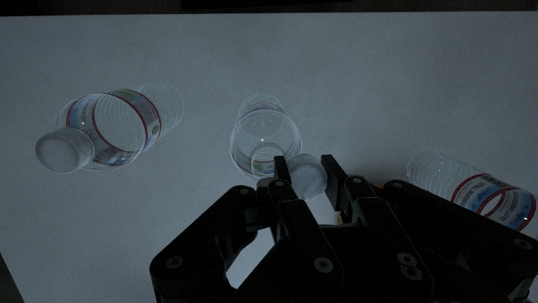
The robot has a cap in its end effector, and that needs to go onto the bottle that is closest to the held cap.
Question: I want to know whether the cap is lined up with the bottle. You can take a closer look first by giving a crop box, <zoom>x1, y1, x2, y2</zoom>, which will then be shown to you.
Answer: <zoom>220, 70, 370, 220</zoom>
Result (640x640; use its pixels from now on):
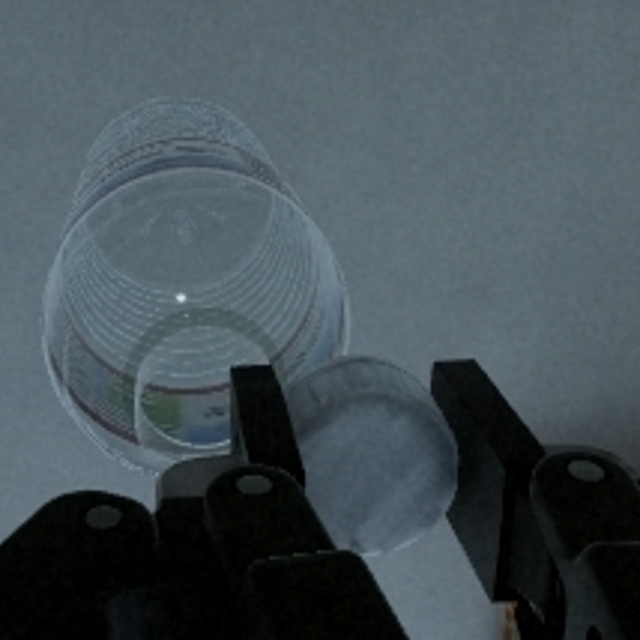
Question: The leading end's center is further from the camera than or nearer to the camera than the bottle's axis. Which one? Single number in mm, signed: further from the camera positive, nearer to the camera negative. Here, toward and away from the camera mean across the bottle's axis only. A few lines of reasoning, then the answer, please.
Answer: Leading end at [352, 436], bottle at [205, 390]
Gap along the axis ≈ 18.4 mm
Pushed straight on, it lands at [333, 393]
Its miss has a component of 39.1 px further from the camera
Scale that way ≈ 5.2 px/mm
Offset = 39.1 / 5.2 = 7.5 mm
Final answer: 7.5
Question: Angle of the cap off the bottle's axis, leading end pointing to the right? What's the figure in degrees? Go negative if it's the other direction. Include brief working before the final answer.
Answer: Leading end at [352, 436]
10 mm back along its center line: [364, 464]
If it were straight, that would be at [364, 463]
The difference has a component of 0.5 px to the left
At about 6.58 px/mm, that's 0.5 / 6.58 = 0.1 mm
Its rear end leans asin(0.1 / 10) = 1° that way, so its leading end points to the right
Final answer: 1
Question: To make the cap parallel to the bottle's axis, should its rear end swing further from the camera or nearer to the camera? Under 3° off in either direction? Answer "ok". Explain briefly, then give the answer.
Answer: If it were straight, the cap would be seen about 27° from end-on
It's seen about 28° from end-on
Its rear end leans 28 - 27 = 1° further from the camera, so its leading end points nearer to the camera
Final answer: ok
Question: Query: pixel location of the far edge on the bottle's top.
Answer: [228, 462]
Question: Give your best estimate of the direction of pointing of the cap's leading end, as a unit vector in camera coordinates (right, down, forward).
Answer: [-0.05, -0.35, 0.93]
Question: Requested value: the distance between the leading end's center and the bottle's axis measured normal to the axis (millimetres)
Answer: 22.9
